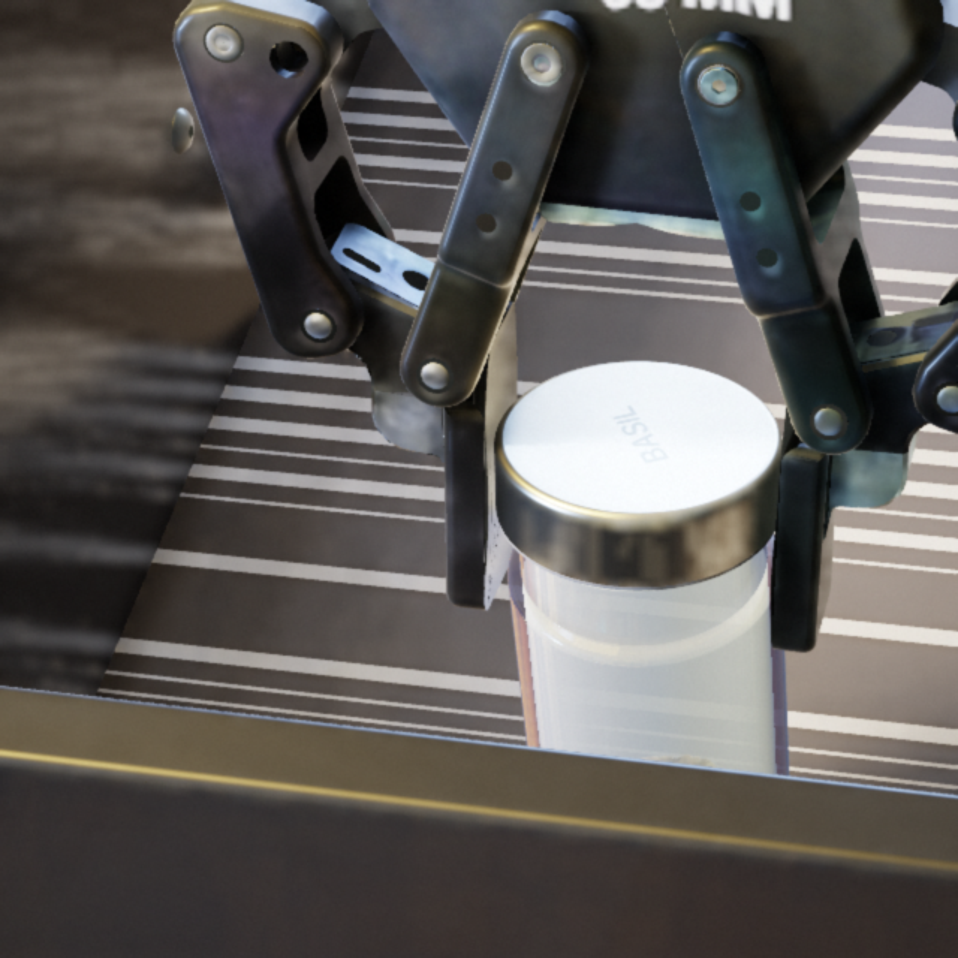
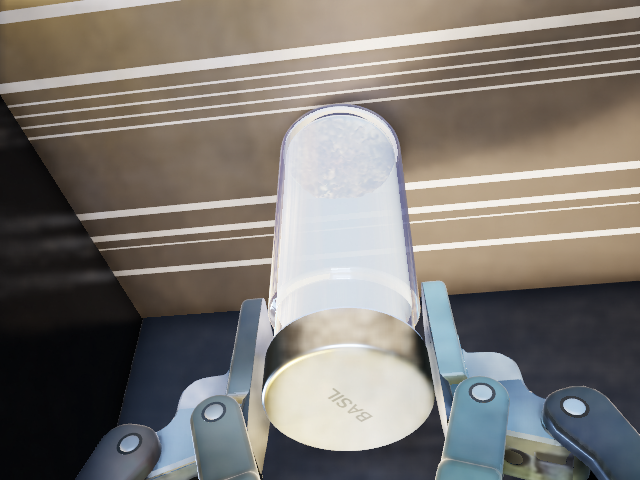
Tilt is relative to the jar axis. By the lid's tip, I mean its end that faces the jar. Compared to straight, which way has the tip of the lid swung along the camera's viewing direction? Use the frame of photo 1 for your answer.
Toward the camera
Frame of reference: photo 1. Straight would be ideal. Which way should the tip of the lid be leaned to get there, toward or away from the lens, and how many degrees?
Away from the lens, 9°
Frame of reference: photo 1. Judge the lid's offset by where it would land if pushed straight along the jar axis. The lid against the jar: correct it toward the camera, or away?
away
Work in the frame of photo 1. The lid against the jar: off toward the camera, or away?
toward the camera
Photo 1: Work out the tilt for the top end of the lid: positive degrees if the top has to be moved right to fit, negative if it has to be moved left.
-4°
